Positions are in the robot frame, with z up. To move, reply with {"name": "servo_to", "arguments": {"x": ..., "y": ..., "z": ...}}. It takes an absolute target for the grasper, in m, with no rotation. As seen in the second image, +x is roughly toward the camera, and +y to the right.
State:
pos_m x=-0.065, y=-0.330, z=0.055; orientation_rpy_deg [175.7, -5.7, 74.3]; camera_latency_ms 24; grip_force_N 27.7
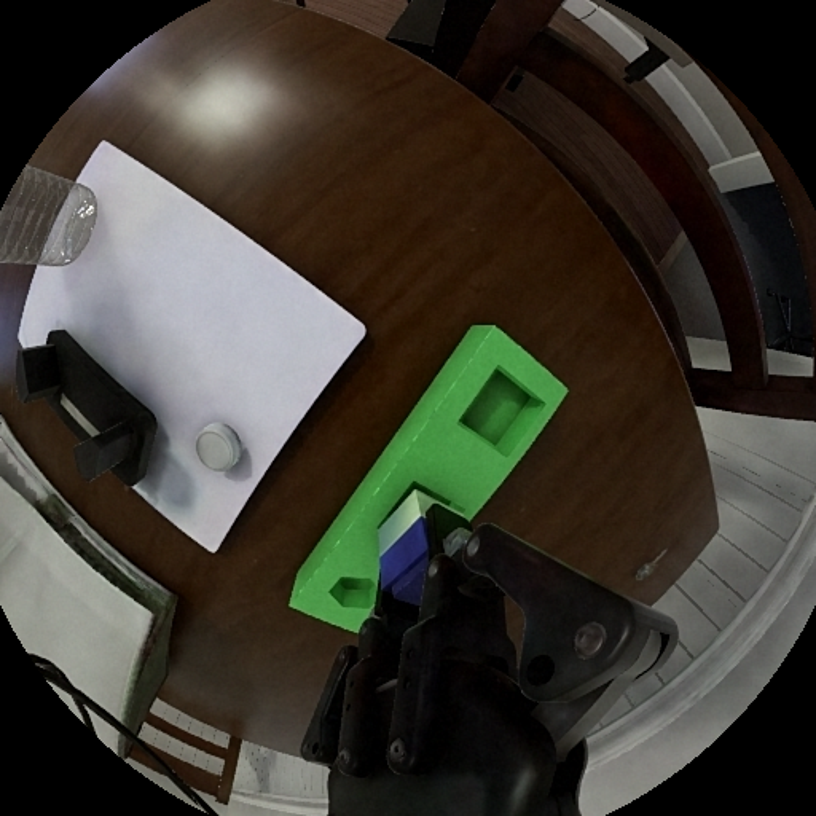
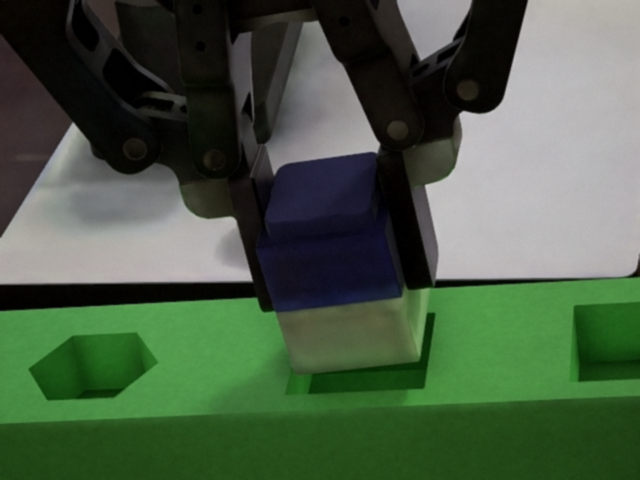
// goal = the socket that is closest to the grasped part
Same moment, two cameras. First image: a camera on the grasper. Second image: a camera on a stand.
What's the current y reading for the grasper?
-0.330 m
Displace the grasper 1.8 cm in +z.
{"name": "servo_to", "arguments": {"x": -0.065, "y": -0.330, "z": 0.073}}
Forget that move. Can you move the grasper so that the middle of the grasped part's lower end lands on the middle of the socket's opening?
{"name": "servo_to", "arguments": {"x": -0.063, "y": -0.332, "z": 0.050}}
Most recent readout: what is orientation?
[175.7, -5.7, 74.3]
